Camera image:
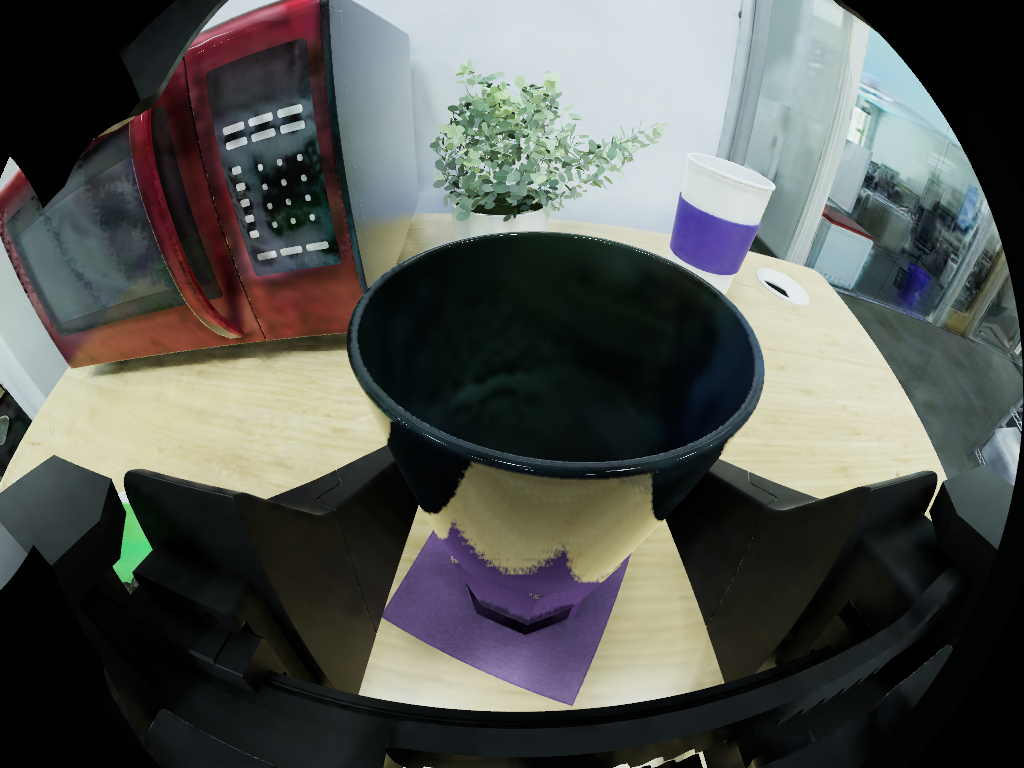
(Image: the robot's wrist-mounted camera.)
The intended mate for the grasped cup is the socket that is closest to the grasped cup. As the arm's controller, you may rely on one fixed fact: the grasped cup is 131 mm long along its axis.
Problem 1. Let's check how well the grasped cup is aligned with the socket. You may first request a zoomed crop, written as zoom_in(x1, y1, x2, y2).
zoom_in(260, 170, 820, 730)
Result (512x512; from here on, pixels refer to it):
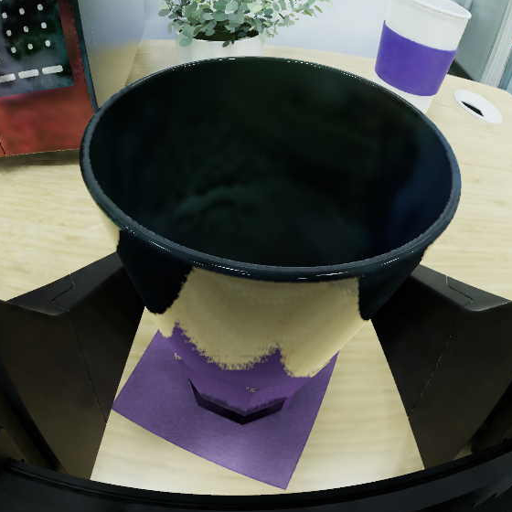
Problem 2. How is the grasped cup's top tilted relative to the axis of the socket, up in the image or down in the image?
Up
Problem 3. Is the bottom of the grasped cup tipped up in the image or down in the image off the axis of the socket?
Down
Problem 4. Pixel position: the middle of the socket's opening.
(244, 365)
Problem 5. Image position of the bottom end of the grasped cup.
(245, 364)
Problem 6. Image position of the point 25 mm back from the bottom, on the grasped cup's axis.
(248, 344)
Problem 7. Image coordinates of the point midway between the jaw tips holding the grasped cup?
(250, 259)
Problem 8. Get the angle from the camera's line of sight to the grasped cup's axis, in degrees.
20.6
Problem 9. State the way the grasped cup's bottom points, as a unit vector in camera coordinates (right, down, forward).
[-0.02, 0.74, 0.67]
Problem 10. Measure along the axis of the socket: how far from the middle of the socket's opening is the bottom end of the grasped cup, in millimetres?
Hard to tell from nearly end-on: roughly 0 to 7 mm. A look from the side would settle it.
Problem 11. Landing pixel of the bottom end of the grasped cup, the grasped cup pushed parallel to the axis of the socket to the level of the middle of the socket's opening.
(244, 365)
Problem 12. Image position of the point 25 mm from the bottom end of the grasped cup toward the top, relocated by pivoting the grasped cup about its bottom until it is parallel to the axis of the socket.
(248, 349)
